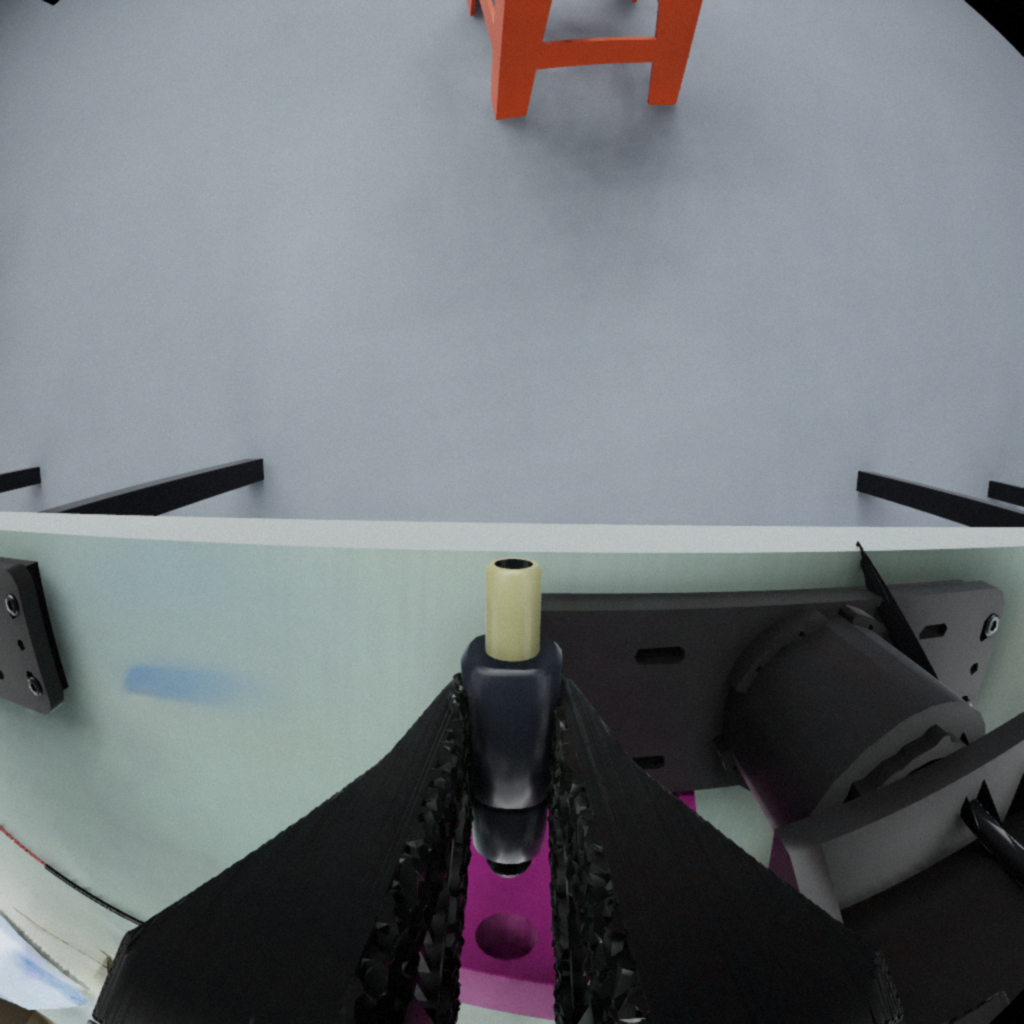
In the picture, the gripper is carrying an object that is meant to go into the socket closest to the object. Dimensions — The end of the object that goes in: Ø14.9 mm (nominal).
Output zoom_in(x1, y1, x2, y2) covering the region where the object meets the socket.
zoom_in(310, 644, 690, 1024)
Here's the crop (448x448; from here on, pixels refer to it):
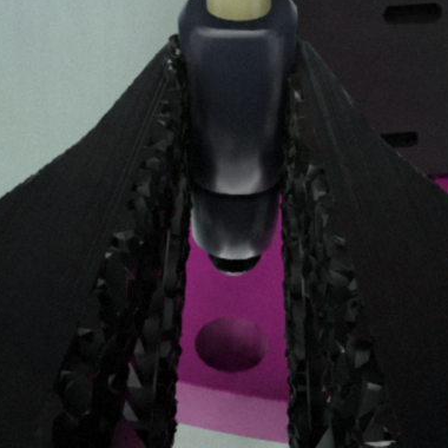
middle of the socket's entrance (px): (231, 343)

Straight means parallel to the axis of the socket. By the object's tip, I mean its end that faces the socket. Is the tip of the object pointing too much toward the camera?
Yes

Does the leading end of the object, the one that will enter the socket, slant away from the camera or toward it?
toward

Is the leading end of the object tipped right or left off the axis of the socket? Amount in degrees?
0.8 degrees right

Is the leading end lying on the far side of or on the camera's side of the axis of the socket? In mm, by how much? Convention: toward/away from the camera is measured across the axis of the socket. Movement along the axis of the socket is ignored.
3.0 mm to the camera's side

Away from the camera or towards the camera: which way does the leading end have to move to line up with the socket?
away
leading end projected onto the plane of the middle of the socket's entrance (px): (230, 354)
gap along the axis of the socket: 35.0 mm
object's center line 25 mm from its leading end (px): (236, 159)
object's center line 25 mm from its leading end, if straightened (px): (238, 162)
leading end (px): (234, 260)
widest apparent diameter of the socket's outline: 74 px
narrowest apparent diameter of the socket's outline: 55 px
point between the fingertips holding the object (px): (238, 64)
